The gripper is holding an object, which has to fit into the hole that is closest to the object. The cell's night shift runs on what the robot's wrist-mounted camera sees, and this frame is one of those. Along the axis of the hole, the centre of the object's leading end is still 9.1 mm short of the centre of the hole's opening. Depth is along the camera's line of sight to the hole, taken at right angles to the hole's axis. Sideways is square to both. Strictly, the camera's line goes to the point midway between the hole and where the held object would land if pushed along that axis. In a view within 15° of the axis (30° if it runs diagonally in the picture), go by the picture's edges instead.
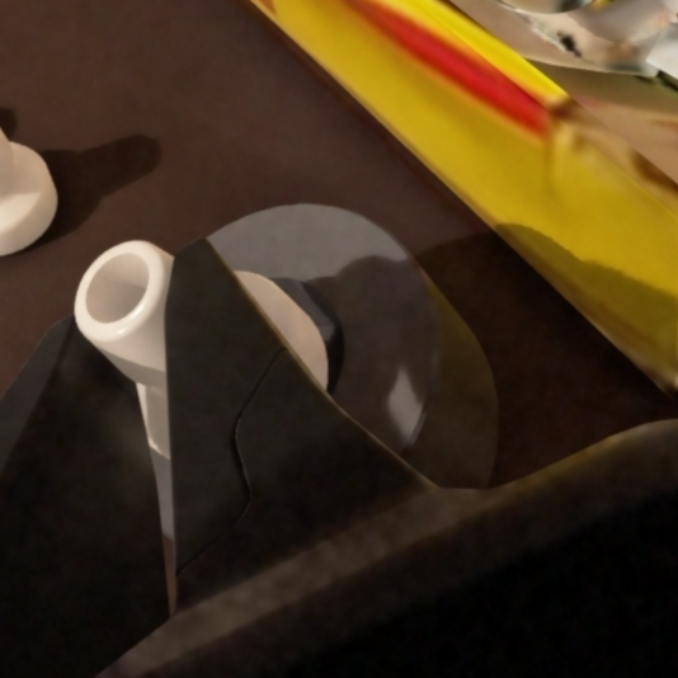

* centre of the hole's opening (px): [259, 360]
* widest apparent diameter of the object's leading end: 196 px
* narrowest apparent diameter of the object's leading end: 156 px
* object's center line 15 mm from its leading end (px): [181, 337]
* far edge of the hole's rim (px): [204, 318]
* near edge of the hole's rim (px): [322, 410]
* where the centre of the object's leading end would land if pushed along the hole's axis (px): [275, 411]
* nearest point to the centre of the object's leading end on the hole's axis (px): [226, 333]
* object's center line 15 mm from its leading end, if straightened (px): [179, 336]
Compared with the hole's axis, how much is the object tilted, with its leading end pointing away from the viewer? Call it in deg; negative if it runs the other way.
1
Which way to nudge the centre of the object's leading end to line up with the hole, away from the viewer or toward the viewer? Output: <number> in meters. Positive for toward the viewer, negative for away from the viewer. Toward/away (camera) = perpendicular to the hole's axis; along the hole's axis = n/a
-0.0073
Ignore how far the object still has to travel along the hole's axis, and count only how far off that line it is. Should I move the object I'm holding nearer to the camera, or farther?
I should move it farther.
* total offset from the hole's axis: 0.0083 m
